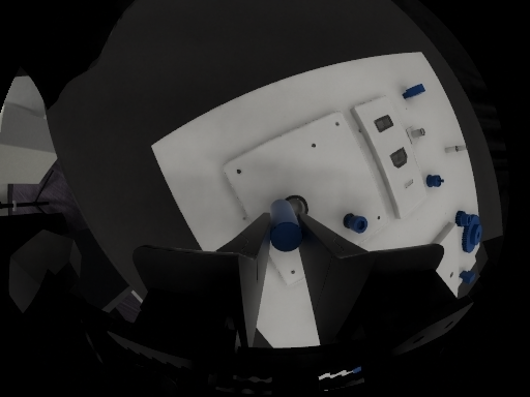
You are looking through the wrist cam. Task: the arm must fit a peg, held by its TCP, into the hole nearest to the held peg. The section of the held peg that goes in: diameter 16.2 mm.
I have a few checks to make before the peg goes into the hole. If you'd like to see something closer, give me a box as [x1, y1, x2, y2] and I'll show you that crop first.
[210, 180, 320, 290]
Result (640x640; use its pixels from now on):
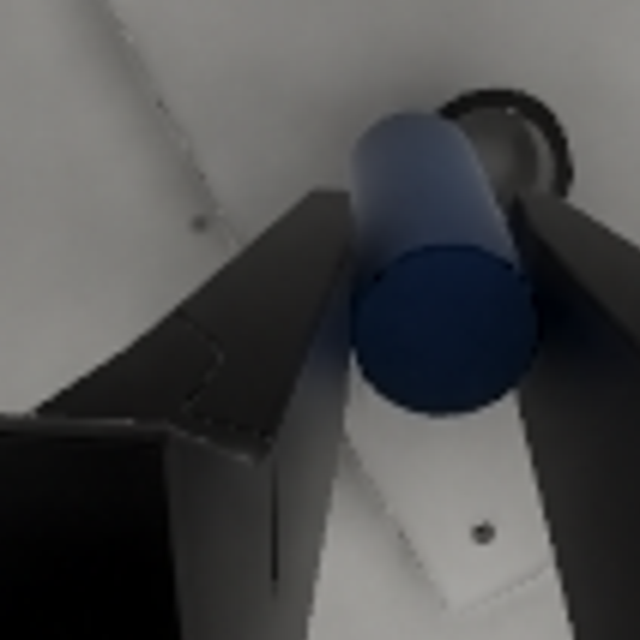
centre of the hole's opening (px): (492, 172)

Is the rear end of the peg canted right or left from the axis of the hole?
left

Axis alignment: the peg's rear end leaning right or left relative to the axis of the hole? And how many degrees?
6° left
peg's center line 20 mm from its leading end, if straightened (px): (443, 190)

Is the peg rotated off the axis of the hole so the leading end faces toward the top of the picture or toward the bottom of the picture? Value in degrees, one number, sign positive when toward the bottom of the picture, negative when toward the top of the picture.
-10

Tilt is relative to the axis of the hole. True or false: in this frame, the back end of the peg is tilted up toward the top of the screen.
False

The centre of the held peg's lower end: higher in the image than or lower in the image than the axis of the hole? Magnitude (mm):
0.6 mm higher
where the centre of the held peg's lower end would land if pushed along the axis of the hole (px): (408, 169)
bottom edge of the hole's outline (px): (491, 237)
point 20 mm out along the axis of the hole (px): (533, 190)
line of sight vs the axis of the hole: 15°
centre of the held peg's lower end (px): (412, 172)

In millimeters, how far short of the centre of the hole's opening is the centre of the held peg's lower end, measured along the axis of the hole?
Hard to tell from nearly end-on: probably 0 to 16 mm. A side view would settle it.
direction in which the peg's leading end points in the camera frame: [0.02, -0.21, 0.98]
